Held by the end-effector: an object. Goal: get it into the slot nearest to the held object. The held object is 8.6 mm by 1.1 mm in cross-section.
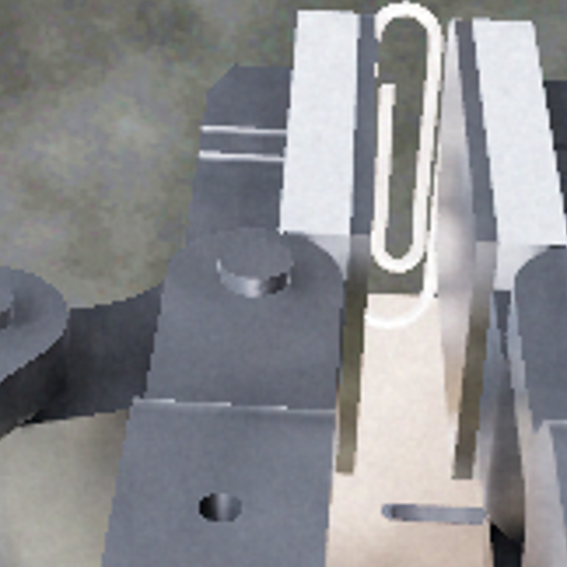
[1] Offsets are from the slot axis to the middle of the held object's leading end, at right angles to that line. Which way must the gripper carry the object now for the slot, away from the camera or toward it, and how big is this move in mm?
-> Toward the camera, 9 mm.
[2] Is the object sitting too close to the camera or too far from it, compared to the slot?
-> Too far
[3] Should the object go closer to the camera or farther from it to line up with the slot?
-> Closer
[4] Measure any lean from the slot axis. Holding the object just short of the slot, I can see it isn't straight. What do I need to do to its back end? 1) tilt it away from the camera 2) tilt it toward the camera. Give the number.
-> 2
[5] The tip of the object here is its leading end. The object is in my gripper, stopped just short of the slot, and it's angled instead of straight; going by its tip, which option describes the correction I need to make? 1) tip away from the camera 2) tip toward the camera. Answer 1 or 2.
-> 1
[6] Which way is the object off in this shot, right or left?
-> It's off to the left.
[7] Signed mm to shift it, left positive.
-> -7 mm
